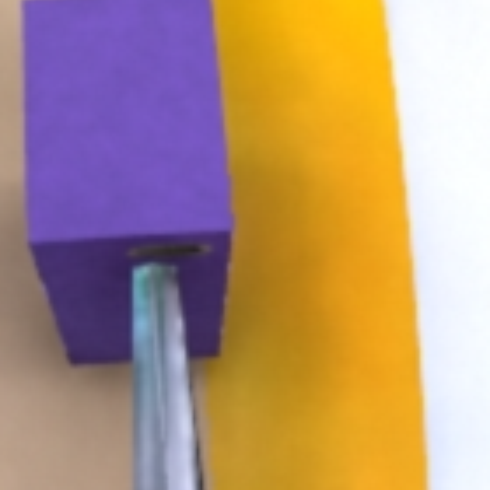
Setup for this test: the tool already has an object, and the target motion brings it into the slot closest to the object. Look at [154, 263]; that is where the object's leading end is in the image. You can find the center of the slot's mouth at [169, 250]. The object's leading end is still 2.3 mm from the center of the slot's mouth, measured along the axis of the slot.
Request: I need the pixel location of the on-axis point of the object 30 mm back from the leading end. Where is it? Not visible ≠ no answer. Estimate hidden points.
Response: [164, 429]
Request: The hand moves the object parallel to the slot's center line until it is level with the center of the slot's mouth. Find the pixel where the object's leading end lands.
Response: [154, 252]
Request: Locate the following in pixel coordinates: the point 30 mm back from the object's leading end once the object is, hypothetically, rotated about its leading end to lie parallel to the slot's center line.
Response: [164, 426]
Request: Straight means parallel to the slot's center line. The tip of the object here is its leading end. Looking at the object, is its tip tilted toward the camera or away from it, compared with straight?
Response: toward
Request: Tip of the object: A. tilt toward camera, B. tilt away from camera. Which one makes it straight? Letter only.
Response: B
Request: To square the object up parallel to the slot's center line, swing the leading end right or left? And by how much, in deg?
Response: 0 degrees
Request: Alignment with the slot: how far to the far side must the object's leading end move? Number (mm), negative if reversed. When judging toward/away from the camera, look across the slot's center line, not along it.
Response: -0.2
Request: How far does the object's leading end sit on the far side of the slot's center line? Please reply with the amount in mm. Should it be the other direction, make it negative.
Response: 0.2
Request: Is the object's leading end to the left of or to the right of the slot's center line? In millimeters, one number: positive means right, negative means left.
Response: -2.7
